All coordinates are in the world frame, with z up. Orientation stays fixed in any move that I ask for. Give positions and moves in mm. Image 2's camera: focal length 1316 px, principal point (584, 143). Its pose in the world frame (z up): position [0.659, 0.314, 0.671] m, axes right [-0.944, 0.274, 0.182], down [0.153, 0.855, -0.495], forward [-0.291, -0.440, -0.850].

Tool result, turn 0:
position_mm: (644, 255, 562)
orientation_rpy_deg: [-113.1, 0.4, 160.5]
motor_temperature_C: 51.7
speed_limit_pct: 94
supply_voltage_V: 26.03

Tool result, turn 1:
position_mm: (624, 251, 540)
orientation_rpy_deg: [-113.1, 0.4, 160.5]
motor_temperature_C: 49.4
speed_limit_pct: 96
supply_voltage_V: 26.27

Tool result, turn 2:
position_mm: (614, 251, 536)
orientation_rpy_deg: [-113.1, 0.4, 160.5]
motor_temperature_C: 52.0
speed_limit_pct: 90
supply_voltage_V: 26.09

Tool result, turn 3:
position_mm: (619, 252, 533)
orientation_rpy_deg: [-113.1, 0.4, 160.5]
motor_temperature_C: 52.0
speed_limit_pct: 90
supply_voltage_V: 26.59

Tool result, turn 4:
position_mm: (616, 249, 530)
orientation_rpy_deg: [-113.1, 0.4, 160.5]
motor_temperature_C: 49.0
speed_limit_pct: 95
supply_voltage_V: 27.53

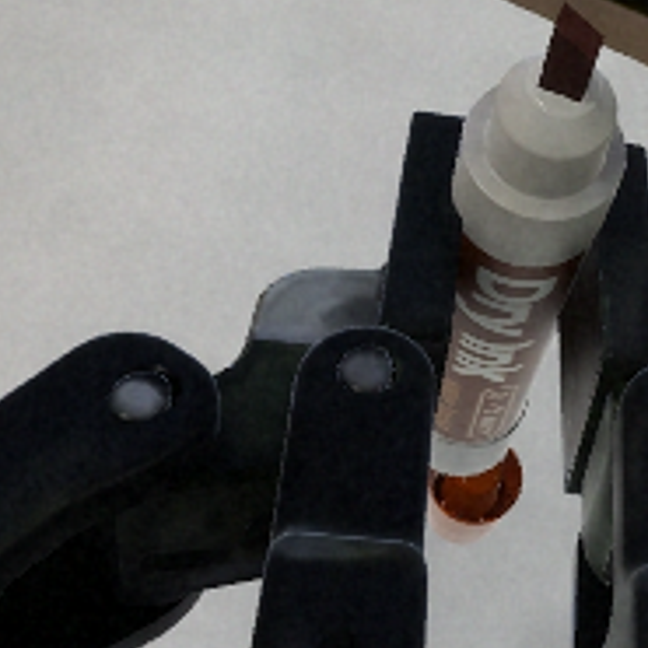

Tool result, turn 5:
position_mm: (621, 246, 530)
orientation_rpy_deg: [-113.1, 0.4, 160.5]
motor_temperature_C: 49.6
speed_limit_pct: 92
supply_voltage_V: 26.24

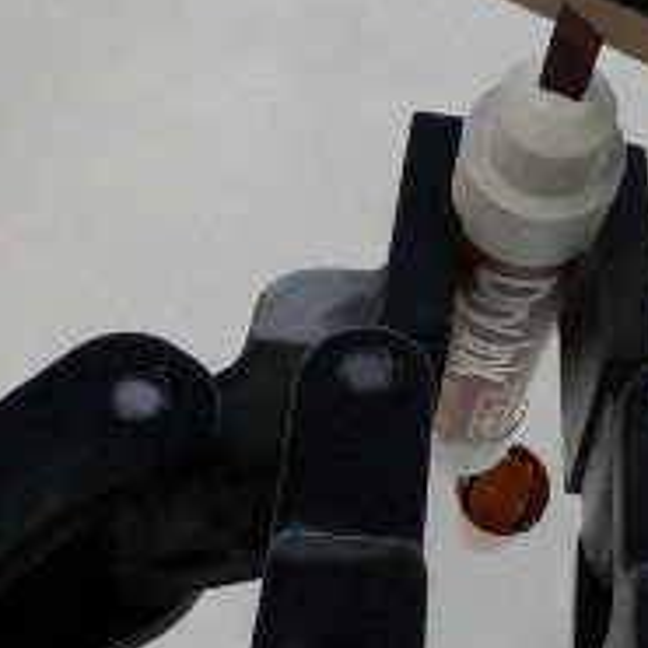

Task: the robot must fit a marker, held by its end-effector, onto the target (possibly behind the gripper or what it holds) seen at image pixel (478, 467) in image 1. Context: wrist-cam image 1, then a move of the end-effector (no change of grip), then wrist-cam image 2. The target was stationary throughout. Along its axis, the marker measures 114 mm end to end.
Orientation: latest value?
[-113.1, 0.4, 160.5]
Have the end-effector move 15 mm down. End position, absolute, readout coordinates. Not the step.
(621, 246, 515)
